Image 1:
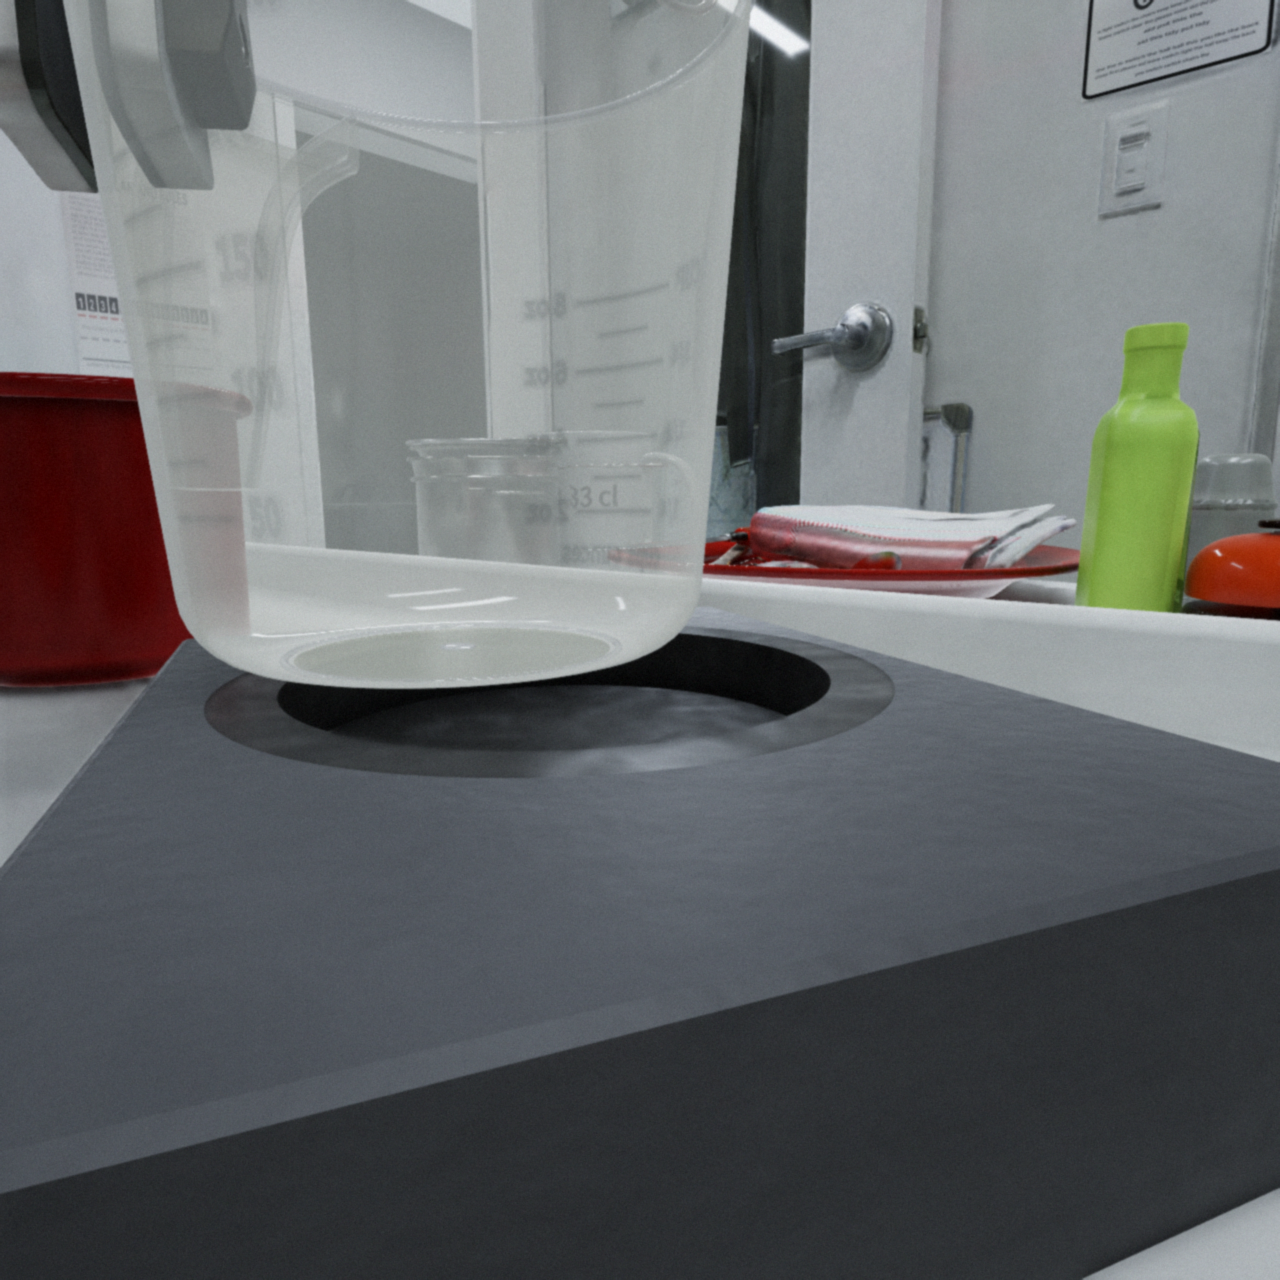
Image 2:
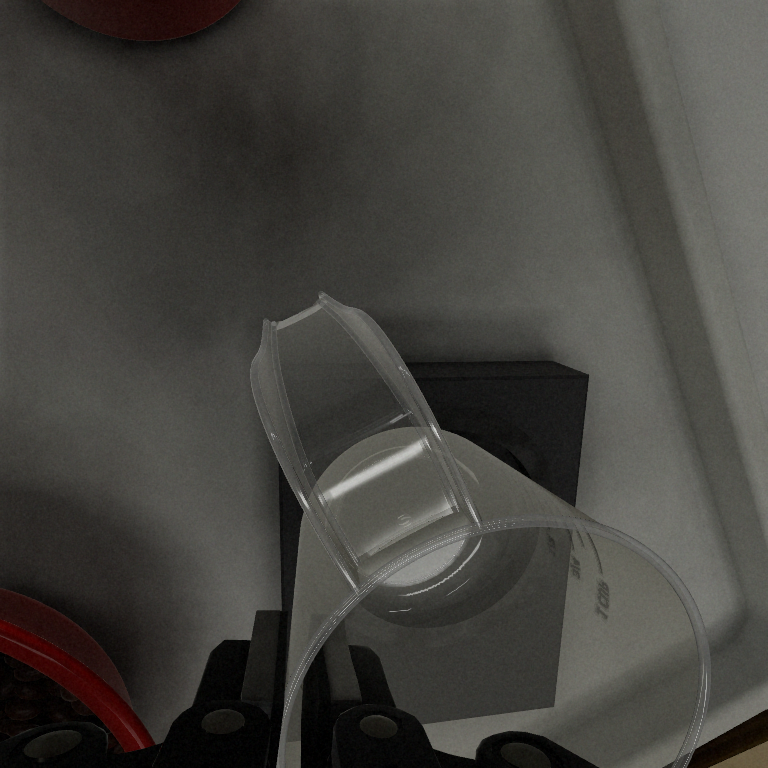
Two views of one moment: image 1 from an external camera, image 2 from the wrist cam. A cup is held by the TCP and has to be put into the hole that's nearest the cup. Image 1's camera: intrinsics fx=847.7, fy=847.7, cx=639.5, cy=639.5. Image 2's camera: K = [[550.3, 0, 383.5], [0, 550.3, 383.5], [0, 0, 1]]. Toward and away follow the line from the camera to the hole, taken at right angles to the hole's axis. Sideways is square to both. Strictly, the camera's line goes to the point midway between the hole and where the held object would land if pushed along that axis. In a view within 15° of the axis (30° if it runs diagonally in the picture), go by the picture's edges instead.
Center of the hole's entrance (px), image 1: (561, 671)
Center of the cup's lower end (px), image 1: (457, 653)
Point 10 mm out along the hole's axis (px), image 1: (560, 600)
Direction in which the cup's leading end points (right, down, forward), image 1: [0.01, 0.99, 0.16]
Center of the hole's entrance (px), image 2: (439, 533)
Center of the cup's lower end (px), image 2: (403, 519)
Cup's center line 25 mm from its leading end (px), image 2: (423, 558)
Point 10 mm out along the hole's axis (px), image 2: (448, 548)
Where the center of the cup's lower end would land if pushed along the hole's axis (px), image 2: (402, 516)
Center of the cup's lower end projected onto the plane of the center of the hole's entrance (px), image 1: (458, 669)
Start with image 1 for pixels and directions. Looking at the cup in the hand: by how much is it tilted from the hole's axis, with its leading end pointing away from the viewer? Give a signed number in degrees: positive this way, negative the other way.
-1
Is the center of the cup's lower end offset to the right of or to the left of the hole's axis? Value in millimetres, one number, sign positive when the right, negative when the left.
-14.3
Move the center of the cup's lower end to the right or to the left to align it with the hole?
Right
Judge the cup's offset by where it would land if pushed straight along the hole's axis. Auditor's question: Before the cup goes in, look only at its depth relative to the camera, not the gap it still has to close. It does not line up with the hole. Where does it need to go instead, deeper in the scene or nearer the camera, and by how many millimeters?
Nearer the camera, 4.1 mm
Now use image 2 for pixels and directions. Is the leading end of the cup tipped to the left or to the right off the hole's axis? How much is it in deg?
Left, 1 deg
